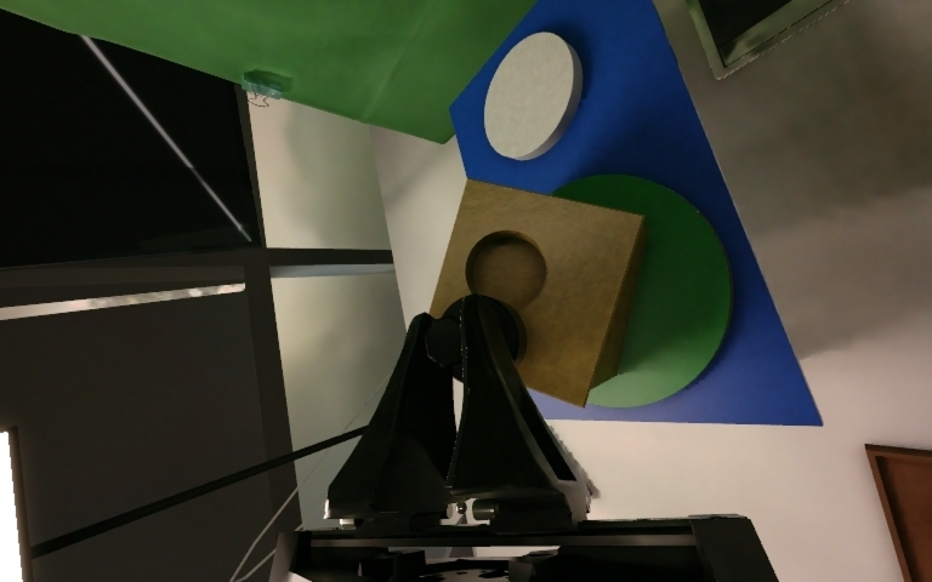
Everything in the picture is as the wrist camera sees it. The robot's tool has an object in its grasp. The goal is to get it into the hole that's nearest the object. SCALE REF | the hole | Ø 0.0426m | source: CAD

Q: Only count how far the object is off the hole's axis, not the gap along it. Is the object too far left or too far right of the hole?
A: left

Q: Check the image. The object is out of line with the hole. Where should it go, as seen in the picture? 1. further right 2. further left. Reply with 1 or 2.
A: 1

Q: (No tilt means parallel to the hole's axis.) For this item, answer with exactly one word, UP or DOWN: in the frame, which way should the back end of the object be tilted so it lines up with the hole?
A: DOWN

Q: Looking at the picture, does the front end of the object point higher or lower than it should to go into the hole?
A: lower

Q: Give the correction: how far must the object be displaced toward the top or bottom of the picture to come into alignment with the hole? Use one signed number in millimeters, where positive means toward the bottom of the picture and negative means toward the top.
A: -35.1 mm

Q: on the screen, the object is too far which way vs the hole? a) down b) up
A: a

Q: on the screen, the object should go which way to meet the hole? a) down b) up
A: b

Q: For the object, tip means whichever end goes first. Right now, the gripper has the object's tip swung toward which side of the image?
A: Right

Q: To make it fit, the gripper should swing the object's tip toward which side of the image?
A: Left

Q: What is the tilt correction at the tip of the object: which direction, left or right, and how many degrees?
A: Left, 11.3°
